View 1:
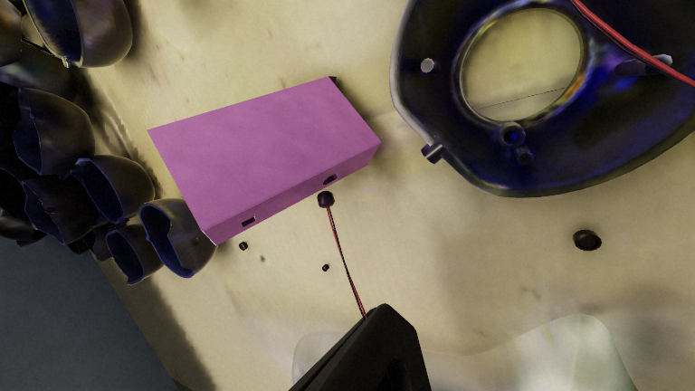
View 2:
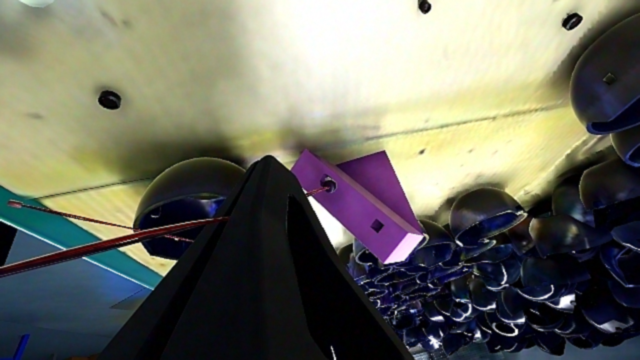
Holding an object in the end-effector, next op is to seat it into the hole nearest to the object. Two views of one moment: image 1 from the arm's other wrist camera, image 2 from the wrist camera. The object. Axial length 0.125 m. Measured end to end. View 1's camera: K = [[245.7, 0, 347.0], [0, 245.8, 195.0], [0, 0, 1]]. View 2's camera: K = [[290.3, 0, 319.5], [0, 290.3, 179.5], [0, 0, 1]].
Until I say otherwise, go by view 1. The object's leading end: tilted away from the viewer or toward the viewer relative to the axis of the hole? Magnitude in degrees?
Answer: 11.7° away
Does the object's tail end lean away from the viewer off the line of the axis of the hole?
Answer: no
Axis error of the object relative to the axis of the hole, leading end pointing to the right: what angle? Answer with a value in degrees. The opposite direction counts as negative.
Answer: 15.1
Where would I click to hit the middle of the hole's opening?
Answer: (331, 178)
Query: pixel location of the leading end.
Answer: (324, 193)
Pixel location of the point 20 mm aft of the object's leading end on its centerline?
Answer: (340, 242)
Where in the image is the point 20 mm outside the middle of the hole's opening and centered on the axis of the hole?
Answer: (360, 219)
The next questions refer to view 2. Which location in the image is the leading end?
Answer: (331, 185)
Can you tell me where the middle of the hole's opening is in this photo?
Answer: (325, 181)
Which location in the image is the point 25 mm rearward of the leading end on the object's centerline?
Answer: (315, 189)
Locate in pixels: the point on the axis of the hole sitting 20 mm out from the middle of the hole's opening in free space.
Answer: (304, 172)
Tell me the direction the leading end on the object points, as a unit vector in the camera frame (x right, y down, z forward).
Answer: [0.28, -0.05, 0.96]
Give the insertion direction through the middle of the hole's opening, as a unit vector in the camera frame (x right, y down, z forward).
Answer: [0.47, 0.20, 0.86]
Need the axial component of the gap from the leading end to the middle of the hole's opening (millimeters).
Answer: 3.7
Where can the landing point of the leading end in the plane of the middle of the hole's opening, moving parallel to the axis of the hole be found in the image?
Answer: (334, 186)
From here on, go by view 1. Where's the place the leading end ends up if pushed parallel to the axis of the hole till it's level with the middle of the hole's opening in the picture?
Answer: (319, 186)
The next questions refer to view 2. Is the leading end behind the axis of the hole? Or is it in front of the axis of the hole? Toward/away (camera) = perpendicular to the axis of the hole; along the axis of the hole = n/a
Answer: in front
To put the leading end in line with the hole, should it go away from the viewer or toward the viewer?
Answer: away
